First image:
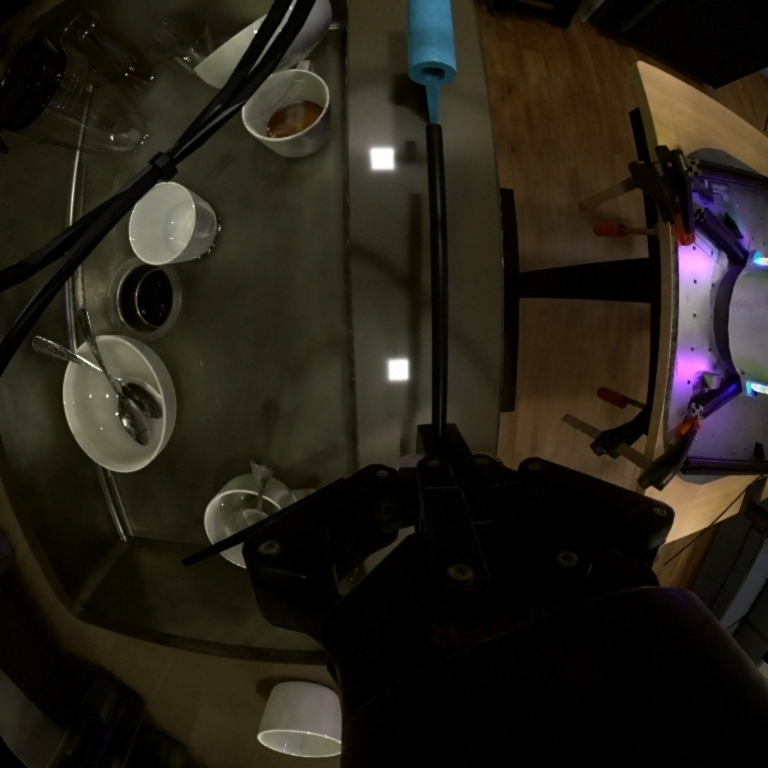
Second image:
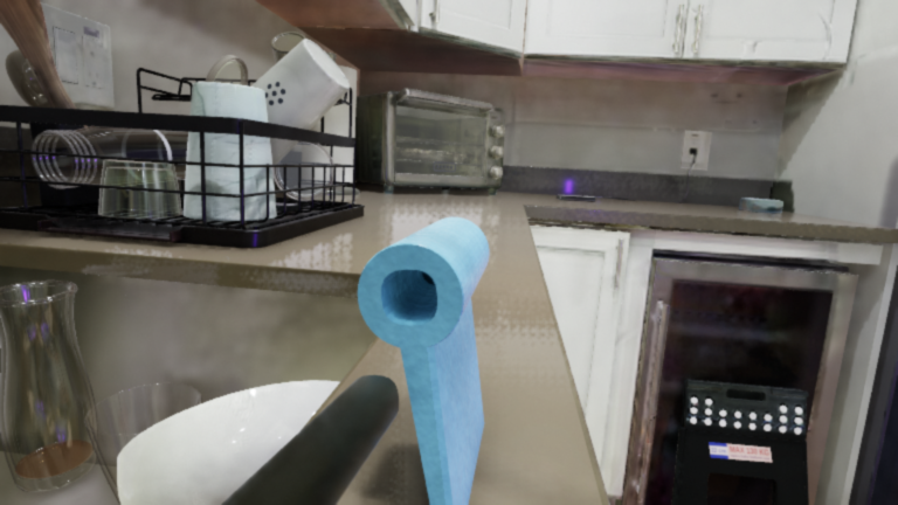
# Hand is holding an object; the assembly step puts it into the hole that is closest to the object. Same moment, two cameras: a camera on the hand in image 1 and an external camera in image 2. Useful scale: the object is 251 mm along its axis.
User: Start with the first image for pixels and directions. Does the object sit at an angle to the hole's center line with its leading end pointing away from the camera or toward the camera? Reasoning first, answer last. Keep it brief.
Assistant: If it were straight, the object would be seen about 62° from end-on
It's seen about 56° from end-on
Its rear end leans 62 - 56 = 6° toward the camera, so its leading end points away from the camera
Final answer: Away
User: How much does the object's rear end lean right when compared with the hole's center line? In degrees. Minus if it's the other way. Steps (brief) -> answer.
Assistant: Leading end at x=433, y=126
50 mm back along its center line: x=438, y=218
If it were straight, that would be at x=434, y=221
The difference has a component of 3.5 px right
At about 2.23 px/mm, that's 3.5 / 2.23 = 1.6 mm
Its rear end leans asin(1.6 / 50) = 2° that way, so its leading end points left
Final answer: 2
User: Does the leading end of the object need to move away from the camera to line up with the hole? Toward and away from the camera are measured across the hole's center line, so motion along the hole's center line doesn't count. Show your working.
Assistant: The first image: leading end at x=433, y=126, hole at x=432, y=74
The second image: leading end at x=377, y=396, hole at x=409, y=297
Let g be the gap along the axis, d the offset away from the first image's camera, and s the offset to the right in the first image
s ≈ -0.2 mm
In the first image it looks 26.9 mm out along the axis: 0.81 g + 0.59 d = 26.9
In the second image it looks 7.5 mm across the axis (right is positive): 0.78 d + 0.62 s = 7.5
Solving: g = 26.1 mm, d = 9.8 mm
Final answer: No
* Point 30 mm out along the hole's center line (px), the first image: x=433, y=123
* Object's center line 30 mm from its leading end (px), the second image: x=293, y=494
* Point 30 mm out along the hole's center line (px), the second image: x=361, y=346
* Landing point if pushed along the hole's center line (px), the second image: x=414, y=342
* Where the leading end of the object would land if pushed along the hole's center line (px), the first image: x=432, y=84
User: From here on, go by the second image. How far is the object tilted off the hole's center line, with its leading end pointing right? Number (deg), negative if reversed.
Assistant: -1
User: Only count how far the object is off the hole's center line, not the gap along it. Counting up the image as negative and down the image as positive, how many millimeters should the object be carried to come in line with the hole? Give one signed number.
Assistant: -9.7 mm
